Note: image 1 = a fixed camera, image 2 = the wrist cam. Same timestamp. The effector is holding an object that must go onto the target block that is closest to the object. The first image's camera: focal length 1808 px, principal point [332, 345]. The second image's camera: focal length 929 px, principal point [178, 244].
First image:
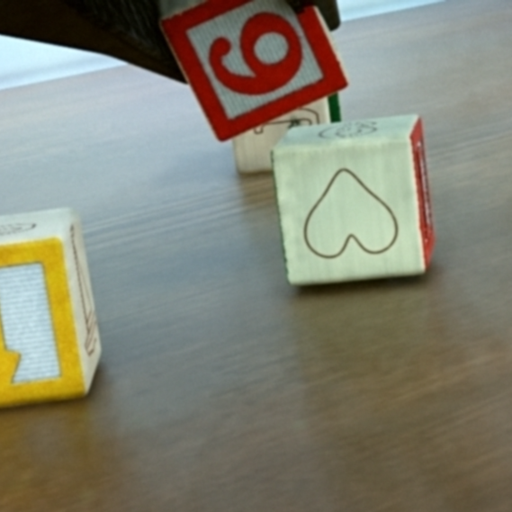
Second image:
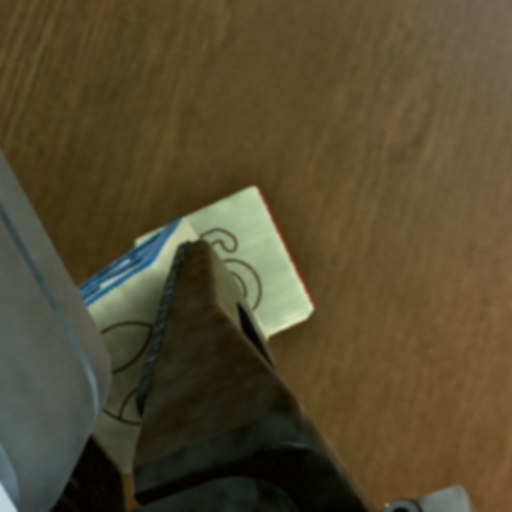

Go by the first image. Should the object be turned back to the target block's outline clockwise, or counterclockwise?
clockwise

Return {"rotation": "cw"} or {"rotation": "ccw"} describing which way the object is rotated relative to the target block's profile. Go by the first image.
{"rotation": "ccw"}

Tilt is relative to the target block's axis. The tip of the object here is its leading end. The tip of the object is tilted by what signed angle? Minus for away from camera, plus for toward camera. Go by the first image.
-18°

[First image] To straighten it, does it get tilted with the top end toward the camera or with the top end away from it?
Top away

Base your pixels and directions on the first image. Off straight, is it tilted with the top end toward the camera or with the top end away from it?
Top toward

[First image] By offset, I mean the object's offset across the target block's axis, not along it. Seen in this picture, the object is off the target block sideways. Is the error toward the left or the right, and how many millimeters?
Toward the left, 13.6 mm

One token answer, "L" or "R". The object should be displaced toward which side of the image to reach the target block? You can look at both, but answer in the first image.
R

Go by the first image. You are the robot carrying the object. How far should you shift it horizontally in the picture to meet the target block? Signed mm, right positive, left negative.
+13.6 mm

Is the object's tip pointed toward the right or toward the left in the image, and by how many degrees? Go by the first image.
Toward the right, 16°

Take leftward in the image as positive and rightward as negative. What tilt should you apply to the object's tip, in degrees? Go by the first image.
16°

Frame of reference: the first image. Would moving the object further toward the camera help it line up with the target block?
No
